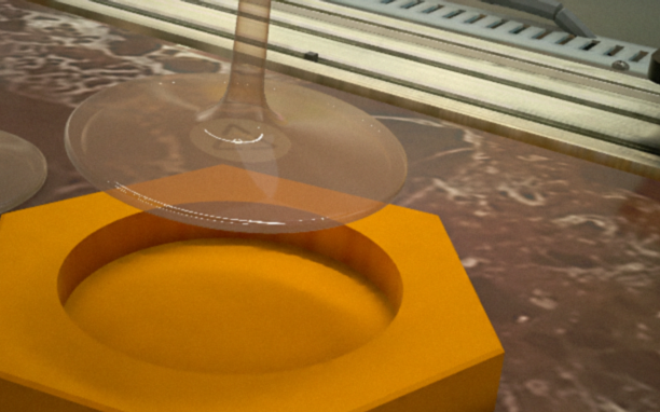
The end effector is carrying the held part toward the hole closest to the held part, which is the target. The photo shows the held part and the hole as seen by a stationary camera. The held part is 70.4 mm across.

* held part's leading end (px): (239, 147)
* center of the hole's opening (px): (233, 275)
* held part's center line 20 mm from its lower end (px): (249, 56)
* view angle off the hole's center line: 60.1°
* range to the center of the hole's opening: 22.8 cm
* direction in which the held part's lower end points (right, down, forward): [-0.15, 0.85, 0.51]
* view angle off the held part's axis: 64.5°
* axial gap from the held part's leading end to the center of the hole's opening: 29 mm
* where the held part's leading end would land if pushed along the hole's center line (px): (236, 268)
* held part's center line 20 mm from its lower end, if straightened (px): (242, 54)
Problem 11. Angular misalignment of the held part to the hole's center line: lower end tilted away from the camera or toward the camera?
away
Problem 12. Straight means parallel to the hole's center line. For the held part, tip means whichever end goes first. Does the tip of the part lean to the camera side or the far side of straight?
It leans to the far side, by 2.6°.
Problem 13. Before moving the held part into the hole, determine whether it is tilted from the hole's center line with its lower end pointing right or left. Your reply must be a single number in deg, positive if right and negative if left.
-3.8
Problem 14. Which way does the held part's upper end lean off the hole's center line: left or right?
right
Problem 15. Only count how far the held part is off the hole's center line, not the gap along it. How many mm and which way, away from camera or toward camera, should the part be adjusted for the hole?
3 mm toward the camera.
